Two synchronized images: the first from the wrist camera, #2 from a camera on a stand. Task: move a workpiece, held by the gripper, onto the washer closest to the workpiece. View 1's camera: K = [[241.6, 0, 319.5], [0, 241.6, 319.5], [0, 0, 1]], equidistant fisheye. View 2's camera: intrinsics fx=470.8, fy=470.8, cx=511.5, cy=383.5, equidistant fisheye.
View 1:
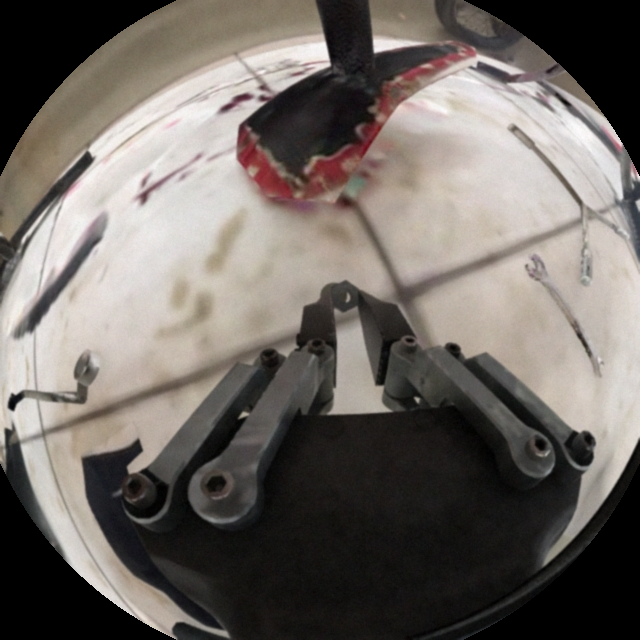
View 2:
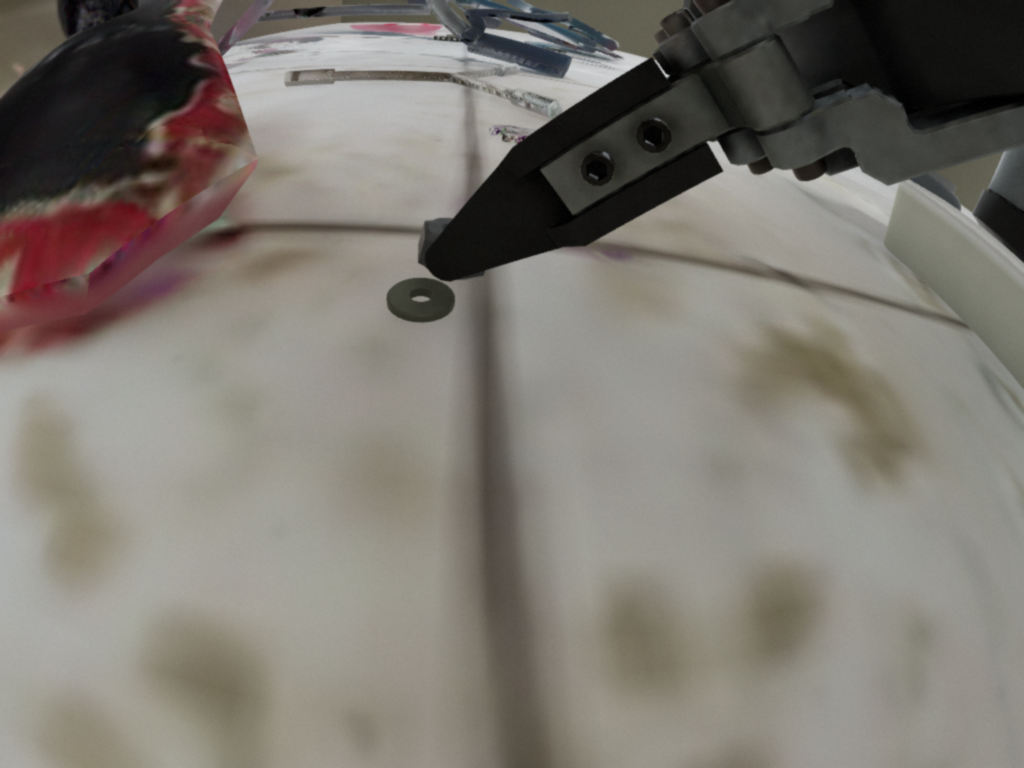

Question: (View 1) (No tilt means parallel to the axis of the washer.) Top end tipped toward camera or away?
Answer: toward

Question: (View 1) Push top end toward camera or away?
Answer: away

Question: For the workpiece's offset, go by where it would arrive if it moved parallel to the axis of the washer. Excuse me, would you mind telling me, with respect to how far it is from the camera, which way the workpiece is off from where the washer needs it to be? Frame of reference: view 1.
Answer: Too near the camera

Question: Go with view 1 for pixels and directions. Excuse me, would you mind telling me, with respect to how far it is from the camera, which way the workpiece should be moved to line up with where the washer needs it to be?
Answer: Farther from the camera

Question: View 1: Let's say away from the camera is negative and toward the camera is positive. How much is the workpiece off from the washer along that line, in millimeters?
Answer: +4 mm

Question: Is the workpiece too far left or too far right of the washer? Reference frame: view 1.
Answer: right

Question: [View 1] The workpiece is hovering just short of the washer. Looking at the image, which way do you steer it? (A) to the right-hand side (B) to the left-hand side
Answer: B

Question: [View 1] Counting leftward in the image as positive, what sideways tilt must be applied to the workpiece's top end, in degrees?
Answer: 4°

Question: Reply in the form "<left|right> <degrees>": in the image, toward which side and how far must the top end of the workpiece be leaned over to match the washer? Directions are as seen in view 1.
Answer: left 4
